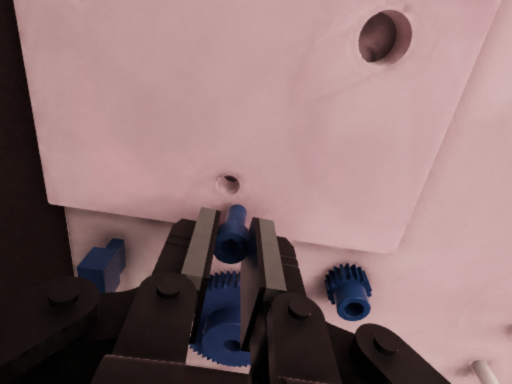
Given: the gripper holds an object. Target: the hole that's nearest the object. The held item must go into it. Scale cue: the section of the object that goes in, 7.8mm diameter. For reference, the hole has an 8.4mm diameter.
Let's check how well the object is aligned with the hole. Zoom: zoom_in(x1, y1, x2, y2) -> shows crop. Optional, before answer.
zoom_in(170, 150, 310, 290)
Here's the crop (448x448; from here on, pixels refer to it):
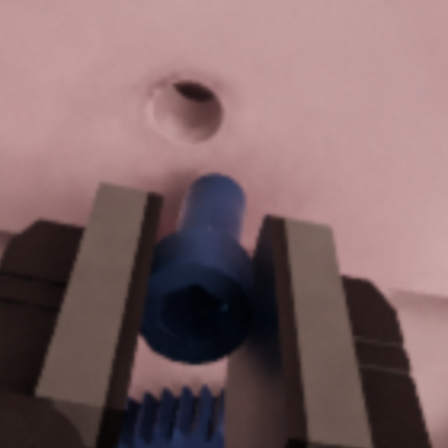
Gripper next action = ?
Tilt the object's rear end 5 degrees away from the camera, pivoting on its leading end. Move the object 6.0 mm left and 9.1 mm towards the camera. Then slide it straight in.
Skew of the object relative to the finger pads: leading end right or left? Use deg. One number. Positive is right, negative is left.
+4
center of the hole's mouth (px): [187, 113]
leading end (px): [215, 200]
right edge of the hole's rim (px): [220, 122]
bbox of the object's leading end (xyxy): [184, 172, 246, 228]
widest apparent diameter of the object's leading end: 62 px
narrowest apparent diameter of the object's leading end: 55 px
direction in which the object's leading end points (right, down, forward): [0.04, -0.38, 0.92]
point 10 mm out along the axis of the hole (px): [176, 151]
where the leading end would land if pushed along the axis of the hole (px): [218, 187]
